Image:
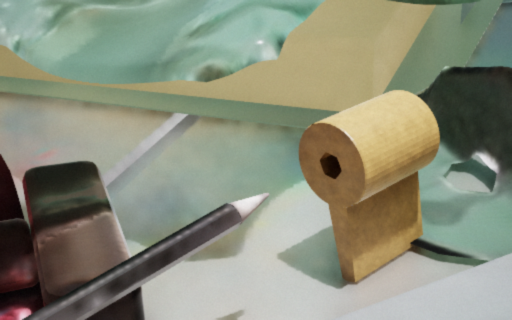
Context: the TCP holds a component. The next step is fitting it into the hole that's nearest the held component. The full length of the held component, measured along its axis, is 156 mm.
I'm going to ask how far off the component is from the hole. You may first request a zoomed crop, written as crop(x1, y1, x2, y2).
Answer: crop(170, 70, 400, 300)
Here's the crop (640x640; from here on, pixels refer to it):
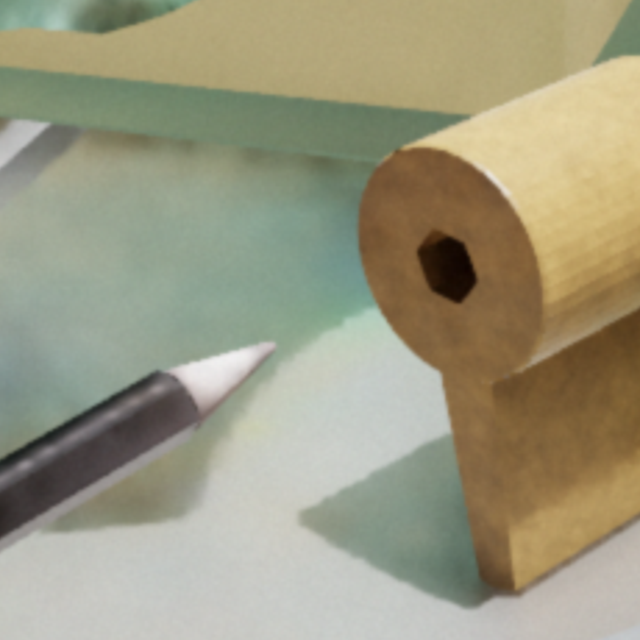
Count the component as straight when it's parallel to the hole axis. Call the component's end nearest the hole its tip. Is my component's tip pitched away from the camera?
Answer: No.
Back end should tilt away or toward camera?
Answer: toward
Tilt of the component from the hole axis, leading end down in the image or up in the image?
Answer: up
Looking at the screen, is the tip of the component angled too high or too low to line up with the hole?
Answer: Too high
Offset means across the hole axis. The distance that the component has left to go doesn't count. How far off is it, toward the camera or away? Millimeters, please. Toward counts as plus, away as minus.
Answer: +1.5 mm
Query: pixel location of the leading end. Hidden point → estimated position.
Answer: (273,345)
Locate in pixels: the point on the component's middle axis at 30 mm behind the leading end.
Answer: (29,488)
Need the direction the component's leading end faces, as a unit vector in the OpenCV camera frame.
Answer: [0.75, -0.41, 0.52]
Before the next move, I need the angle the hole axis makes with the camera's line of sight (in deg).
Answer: 48.1 degrees
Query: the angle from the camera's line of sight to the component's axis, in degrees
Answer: 59.3 degrees
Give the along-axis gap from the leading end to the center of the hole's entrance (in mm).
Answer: 26.4 mm
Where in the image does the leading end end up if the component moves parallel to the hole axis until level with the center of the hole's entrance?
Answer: (454,259)
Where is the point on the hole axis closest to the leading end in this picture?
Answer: (266,351)
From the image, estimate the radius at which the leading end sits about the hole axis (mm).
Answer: 1.5 mm
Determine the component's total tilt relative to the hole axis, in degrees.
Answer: 7.3 degrees
